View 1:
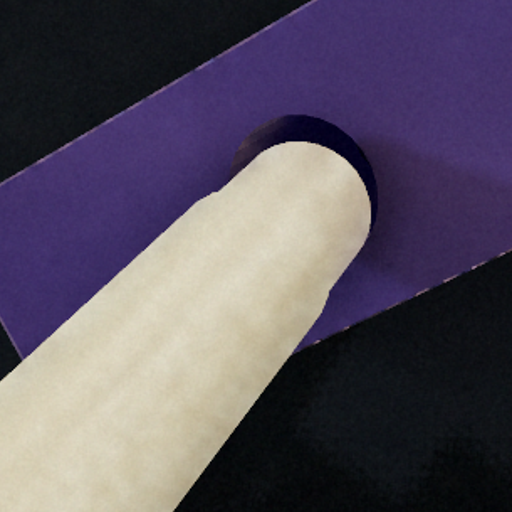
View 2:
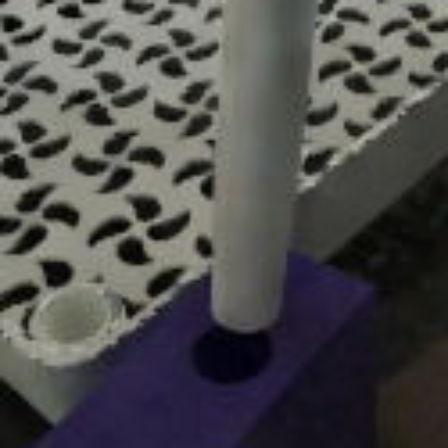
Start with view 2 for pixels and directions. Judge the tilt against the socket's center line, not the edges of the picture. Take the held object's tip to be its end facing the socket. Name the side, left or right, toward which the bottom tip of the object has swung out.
left
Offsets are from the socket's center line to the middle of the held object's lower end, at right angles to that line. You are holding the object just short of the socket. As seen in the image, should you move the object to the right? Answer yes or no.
No
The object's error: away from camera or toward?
Away from the camera.
